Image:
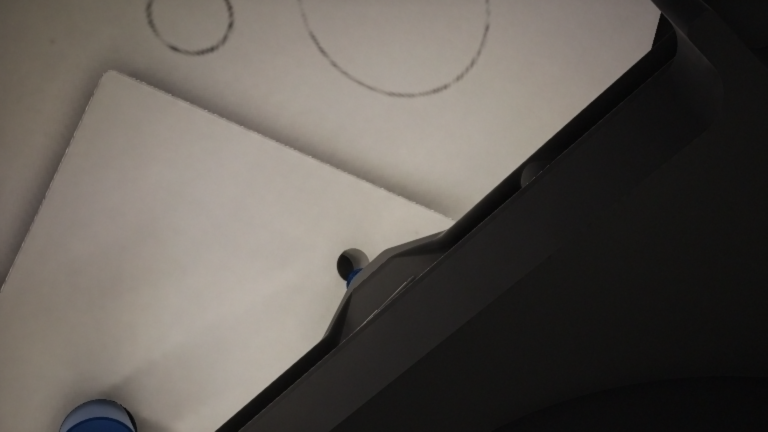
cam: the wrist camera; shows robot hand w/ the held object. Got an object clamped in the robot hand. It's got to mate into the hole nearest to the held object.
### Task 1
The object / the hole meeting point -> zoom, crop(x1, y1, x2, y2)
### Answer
crop(290, 230, 420, 360)
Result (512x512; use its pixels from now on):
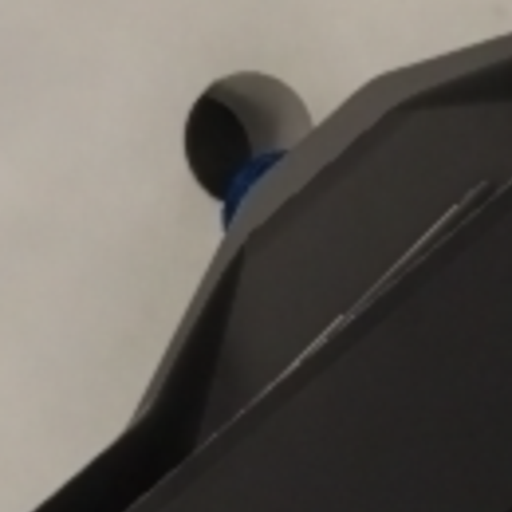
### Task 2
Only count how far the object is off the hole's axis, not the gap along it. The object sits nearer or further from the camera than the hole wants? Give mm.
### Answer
Nearer, 1 mm.
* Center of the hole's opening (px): [251, 140]
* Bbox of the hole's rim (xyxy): [186, 73, 315, 208]
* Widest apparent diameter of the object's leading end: 129 px
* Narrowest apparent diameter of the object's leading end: 121 px
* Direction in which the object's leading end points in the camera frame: [-0.31, -0.01, 0.95]
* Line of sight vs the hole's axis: 19°
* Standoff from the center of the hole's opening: 7 mm
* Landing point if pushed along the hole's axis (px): [247, 220]
